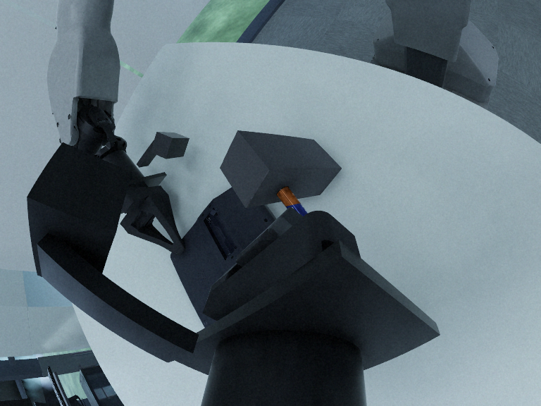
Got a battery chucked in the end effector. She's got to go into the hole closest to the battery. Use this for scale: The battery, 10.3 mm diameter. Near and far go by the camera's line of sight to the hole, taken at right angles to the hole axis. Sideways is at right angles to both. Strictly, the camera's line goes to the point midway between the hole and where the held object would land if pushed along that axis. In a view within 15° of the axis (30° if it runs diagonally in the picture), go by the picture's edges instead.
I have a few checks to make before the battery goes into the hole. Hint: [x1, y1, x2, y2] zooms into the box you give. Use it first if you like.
[240, 150, 340, 250]
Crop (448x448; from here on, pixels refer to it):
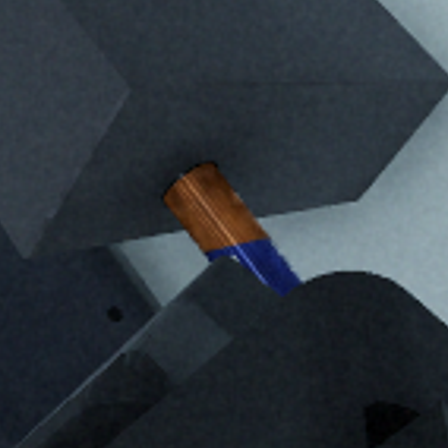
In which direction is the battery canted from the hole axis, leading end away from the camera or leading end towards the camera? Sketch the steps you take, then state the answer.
Leading end at [183, 176]
20 mm back along its center line: [257, 272]
If it were straight, that would be at [254, 267]
The difference has a component of 7.5 px away from the camera
At about 2.08 px/mm, that's 7.5 / 2.08 = 3.6 mm
Its tail end leans asin(3.6 / 20) = 10° that way, so its leading end points towards the camera
So: Towards
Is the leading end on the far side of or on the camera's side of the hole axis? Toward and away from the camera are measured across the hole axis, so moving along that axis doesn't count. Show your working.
Leading end at [183, 176], hole at [190, 185]
Gap along the axis ≈ 0.5 mm
Pushed straight in, it lands at [182, 174]
Its miss has a component of 13.6 px towards the camera
Scale that way ≈ 2.57 px/mm
Offset = 13.6 / 2.57 = 5.3 mm
So: Camera's side
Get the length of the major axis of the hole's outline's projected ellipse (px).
68
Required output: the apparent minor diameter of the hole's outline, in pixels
29
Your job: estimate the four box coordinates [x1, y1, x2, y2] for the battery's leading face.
[158, 156, 209, 196]
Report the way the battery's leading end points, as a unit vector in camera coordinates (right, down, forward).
[-0.58, -0.78, 0.24]
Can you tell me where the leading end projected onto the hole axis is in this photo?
[191, 187]
